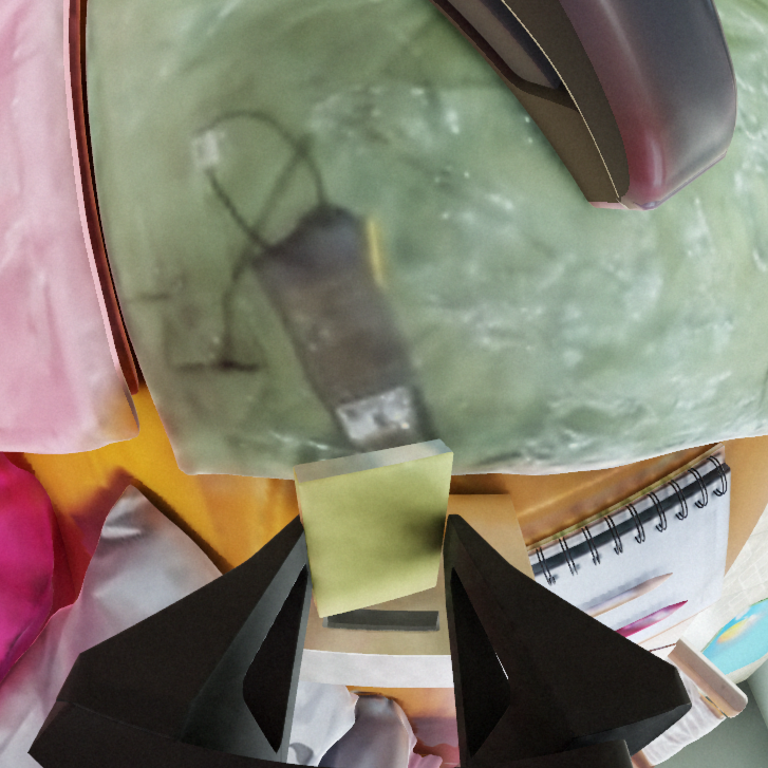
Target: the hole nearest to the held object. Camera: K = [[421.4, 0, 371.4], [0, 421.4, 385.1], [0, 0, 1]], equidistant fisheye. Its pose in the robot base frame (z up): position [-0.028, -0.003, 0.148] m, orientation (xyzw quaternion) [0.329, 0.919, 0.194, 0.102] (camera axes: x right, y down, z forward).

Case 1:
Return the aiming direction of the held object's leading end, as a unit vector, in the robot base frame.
[0.64, 0.77, 0.03]
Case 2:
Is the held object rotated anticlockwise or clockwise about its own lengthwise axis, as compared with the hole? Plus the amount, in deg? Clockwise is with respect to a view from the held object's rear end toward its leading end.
Anticlockwise, 23°
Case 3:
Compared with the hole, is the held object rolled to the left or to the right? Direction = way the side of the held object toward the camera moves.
Right
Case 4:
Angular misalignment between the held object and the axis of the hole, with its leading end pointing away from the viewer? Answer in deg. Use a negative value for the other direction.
-1
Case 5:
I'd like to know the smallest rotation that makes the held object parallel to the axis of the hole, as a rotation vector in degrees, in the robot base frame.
[-1, 1, 0]
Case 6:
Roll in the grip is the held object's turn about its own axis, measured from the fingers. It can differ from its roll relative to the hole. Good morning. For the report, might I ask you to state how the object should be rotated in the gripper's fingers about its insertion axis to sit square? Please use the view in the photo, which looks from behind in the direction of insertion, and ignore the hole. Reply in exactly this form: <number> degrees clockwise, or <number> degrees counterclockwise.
21 degrees clockwise
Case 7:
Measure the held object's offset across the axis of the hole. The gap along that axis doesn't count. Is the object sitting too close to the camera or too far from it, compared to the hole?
Too close
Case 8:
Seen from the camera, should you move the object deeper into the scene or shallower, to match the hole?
Deeper
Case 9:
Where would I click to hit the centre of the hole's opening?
(381, 620)
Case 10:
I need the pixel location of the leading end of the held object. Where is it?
(376, 595)
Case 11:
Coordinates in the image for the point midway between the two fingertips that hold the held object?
(380, 530)
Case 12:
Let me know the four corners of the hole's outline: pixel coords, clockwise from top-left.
(325, 606), (438, 610), (440, 631), (321, 627)
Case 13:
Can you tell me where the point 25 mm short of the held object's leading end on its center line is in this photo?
(376, 539)
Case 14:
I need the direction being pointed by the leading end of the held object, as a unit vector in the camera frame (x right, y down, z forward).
[0.00, 0.92, 0.40]
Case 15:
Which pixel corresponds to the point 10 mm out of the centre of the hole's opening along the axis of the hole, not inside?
(381, 603)
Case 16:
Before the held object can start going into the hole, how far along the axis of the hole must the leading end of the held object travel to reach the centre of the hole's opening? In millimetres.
15.7 mm
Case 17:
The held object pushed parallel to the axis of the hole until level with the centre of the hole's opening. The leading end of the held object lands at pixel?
(376, 622)
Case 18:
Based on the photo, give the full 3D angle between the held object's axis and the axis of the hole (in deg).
2°
